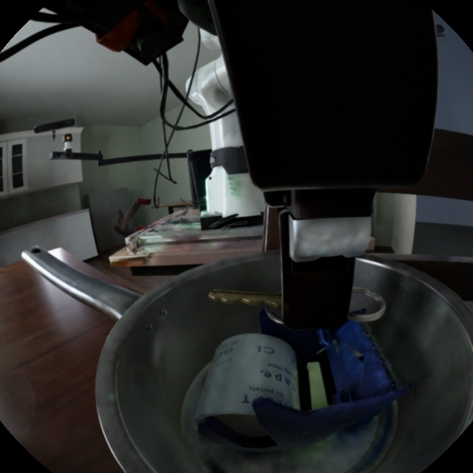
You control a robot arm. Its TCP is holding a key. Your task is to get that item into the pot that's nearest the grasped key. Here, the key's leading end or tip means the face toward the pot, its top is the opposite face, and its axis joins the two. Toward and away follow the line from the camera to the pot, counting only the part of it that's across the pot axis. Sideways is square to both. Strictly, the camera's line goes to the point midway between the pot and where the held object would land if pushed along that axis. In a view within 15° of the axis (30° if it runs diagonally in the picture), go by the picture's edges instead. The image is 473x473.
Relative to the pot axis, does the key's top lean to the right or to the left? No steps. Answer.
right
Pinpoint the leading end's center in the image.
(327, 308)
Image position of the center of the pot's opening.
(303, 310)
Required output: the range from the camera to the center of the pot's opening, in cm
8.3 cm
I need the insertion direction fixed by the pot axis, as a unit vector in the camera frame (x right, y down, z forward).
[0.10, 0.97, 0.24]
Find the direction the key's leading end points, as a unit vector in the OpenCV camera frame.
[0.04, 0.97, 0.24]
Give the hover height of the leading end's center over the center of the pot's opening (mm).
1.2
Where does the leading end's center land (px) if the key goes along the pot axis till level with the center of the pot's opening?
(327, 311)
